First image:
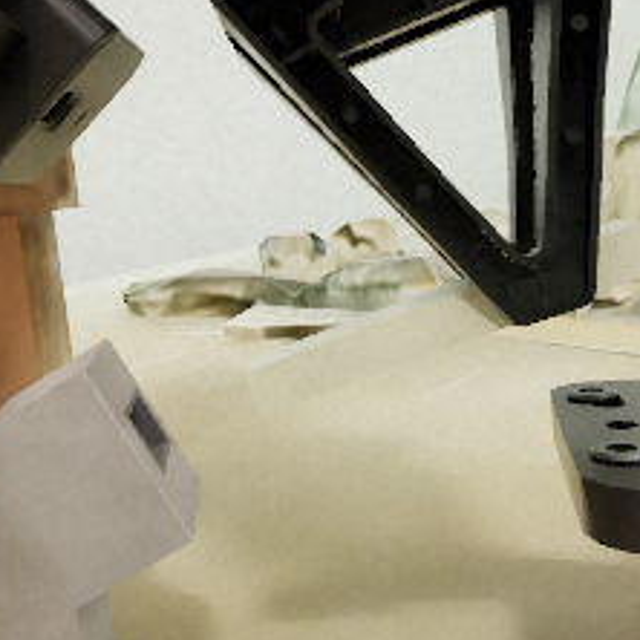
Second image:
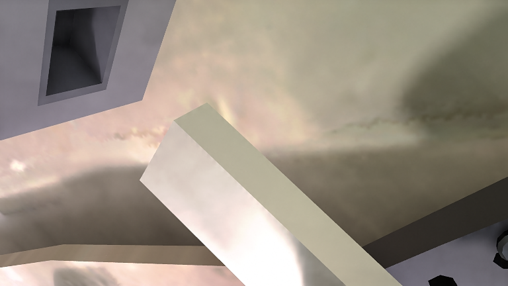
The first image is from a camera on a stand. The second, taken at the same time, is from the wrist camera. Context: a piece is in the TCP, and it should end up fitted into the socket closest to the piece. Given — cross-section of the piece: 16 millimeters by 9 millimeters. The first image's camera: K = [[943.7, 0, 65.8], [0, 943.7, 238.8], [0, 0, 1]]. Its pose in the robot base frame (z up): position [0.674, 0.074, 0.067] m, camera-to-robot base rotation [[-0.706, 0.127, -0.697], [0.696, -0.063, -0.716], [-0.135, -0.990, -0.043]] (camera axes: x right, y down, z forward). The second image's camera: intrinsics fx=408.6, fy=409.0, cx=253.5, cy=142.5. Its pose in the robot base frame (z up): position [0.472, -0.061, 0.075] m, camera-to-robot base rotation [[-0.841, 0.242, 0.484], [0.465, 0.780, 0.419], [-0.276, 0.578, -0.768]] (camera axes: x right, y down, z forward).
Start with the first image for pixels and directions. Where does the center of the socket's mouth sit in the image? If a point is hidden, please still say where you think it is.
(149, 428)
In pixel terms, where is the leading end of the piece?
(254, 387)
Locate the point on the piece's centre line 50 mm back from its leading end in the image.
(502, 294)
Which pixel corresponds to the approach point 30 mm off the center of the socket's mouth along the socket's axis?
(272, 353)
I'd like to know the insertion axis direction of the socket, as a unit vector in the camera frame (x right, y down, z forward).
[-0.82, 0.54, 0.19]
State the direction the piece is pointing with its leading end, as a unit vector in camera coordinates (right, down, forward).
[-0.89, 0.39, 0.25]
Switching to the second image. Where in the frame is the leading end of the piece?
(172, 142)
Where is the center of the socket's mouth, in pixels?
(82, 51)
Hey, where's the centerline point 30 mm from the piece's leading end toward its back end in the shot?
(300, 265)
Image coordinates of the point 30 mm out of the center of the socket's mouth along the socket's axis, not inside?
(183, 172)
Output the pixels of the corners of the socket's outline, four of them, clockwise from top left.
(56, 10), (120, 5), (102, 83), (45, 96)
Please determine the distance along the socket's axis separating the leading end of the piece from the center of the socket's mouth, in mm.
23.2 mm
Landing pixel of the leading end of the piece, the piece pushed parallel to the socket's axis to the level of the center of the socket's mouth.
(98, 55)
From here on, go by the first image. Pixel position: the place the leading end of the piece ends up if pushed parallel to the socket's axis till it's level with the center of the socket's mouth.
(158, 445)
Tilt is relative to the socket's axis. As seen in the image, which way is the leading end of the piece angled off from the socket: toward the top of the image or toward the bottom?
top
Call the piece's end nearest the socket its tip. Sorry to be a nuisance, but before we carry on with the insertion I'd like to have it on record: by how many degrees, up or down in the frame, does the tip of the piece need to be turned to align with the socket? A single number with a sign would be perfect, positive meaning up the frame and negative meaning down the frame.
-10°
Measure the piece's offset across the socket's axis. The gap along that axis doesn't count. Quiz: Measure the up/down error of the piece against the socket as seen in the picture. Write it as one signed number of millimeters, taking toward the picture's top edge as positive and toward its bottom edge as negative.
-3.8 mm
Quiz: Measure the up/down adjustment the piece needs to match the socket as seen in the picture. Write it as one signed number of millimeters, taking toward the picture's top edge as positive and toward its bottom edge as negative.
+3.8 mm
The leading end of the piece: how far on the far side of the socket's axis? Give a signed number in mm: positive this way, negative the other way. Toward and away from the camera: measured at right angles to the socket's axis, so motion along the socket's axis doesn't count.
-0.8
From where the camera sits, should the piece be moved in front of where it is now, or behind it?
behind
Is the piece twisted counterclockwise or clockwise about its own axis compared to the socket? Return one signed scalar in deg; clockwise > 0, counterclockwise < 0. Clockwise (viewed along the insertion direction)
4
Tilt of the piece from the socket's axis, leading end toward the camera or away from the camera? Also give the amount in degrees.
away, 1°
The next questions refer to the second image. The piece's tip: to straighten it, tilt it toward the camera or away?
Away, by 9°.
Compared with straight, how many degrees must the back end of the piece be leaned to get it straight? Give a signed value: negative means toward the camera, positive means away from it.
-9°
